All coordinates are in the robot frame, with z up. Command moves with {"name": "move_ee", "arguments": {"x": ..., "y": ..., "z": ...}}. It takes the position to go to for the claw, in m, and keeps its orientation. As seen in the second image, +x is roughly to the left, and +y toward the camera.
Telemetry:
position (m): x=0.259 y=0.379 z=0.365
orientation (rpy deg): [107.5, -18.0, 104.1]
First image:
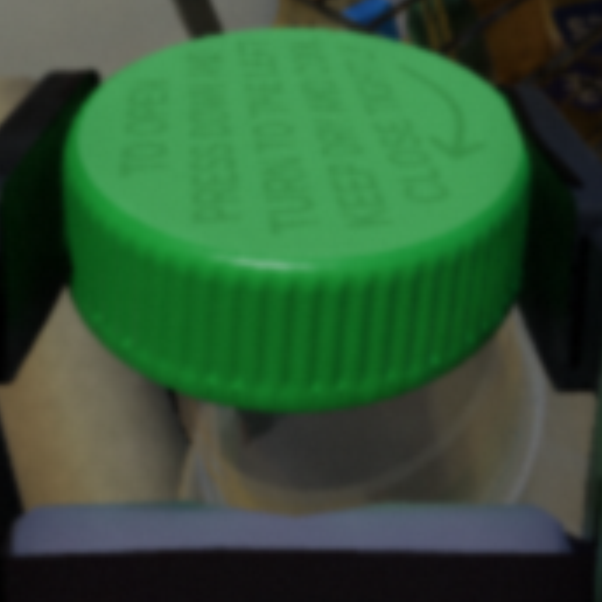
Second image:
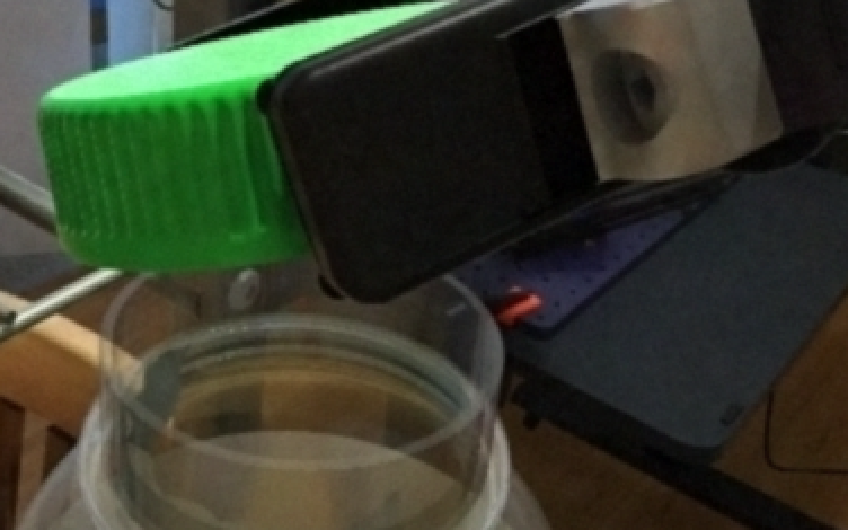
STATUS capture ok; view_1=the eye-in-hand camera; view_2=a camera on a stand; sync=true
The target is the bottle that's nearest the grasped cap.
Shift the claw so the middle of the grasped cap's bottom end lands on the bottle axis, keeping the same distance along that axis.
{"name": "move_ee", "arguments": {"x": 0.259, "y": 0.379, "z": 0.365}}
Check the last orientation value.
[107.5, -18.0, 104.1]
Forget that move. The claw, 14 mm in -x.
{"name": "move_ee", "arguments": {"x": 0.245, "y": 0.379, "z": 0.365}}
